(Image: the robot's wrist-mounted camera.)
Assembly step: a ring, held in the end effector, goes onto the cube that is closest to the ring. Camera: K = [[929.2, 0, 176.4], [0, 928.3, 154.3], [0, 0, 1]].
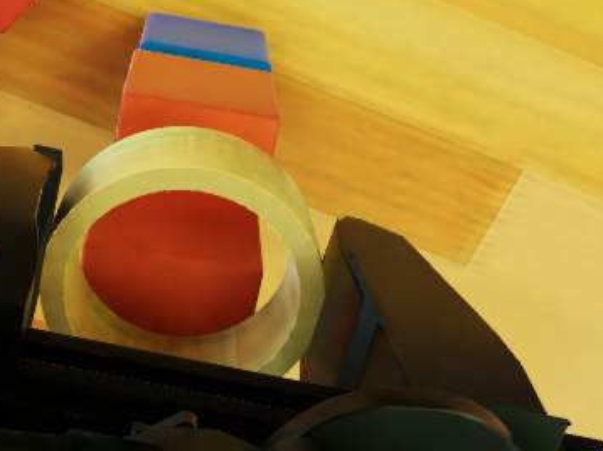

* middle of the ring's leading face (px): [183, 246]
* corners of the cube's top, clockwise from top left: [83, 243], [266, 271], [233, 419], [62, 394]
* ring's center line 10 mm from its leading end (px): [182, 279]
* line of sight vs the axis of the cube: 33°
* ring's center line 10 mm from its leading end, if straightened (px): [182, 278]
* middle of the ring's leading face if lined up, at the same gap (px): [160, 337]
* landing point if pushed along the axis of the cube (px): [183, 244]

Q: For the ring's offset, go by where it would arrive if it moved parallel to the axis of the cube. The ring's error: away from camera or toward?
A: Toward the camera.

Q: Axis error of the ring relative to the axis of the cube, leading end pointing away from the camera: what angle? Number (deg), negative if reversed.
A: -1

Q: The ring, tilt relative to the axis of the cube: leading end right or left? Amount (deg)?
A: 0°
